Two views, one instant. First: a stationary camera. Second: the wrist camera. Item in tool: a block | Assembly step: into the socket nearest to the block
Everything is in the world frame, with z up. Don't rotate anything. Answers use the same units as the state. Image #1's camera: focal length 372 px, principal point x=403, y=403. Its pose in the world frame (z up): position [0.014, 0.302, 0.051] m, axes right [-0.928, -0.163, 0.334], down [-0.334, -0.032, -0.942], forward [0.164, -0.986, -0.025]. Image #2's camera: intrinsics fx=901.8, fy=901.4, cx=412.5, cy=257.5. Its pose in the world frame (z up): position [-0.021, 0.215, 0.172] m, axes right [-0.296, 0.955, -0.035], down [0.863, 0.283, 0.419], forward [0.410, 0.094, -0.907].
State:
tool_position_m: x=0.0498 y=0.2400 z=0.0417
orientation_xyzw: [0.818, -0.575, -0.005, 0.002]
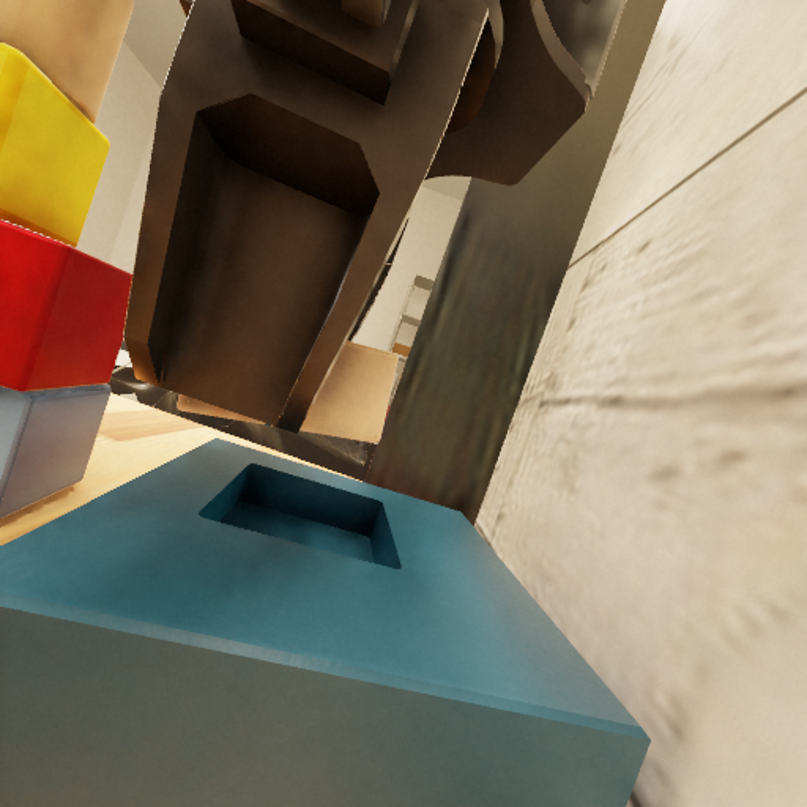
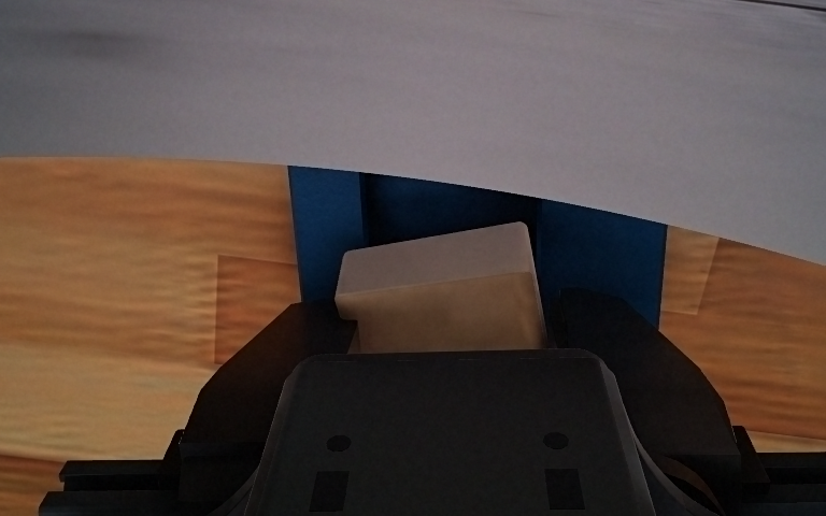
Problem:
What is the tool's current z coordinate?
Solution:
0.0417 m

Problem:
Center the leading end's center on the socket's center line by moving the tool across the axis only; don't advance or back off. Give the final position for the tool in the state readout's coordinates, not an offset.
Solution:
x=0.0398 y=0.2369 z=0.0417

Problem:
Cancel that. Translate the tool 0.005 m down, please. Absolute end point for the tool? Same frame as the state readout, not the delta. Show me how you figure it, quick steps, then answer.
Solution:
Now at x=0.0498 y=0.2400 z=0.0417
Move by x=0.0000 y=0.0000 z=-0.0050
x: 0.0498 + 0.0000 = 0.0498
y: 0.2400 + 0.0000 = 0.2400
z: 0.0417 - 0.0050 = 0.0367
Answer: x=0.0498 y=0.2400 z=0.0367
